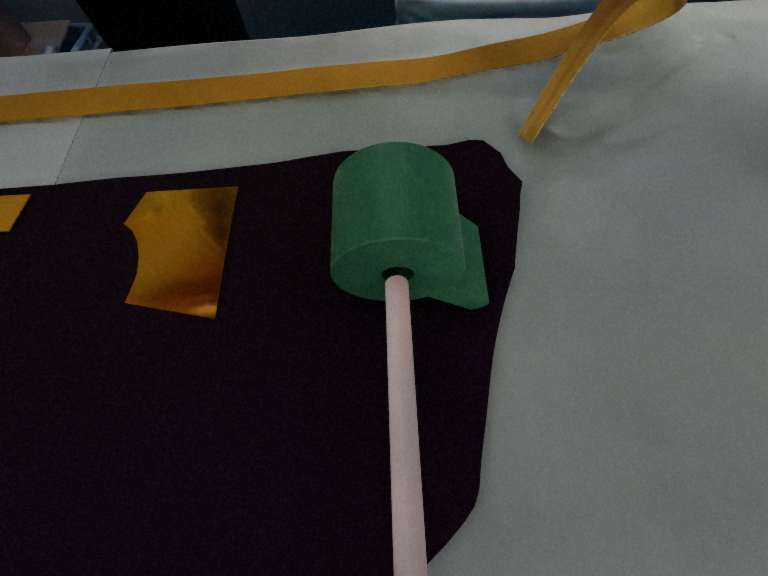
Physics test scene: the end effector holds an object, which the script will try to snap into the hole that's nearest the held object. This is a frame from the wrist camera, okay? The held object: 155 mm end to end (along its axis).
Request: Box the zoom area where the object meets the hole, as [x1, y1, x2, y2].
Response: [330, 250, 440, 360]
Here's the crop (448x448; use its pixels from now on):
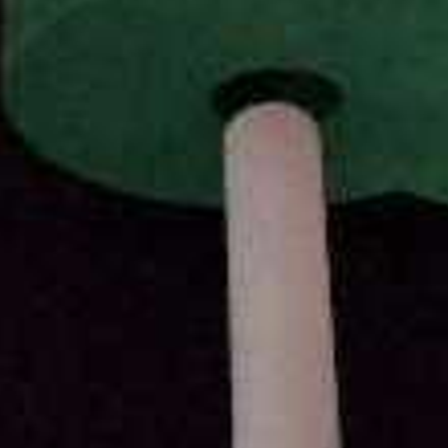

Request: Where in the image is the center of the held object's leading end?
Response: (271, 124)

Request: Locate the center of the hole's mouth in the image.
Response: (275, 100)

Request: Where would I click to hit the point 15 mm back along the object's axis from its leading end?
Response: (278, 268)

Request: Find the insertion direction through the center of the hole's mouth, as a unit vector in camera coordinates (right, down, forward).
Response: [-0.03, -0.90, 0.43]

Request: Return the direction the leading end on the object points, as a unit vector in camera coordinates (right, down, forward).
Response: [-0.02, -0.84, 0.54]

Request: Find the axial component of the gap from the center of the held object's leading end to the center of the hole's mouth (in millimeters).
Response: 2.3

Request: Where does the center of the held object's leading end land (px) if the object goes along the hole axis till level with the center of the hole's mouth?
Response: (270, 101)

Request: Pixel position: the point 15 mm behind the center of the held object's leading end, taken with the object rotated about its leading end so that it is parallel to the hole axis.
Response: (277, 278)

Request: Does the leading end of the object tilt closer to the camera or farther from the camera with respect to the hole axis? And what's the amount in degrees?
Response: 7 degrees farther
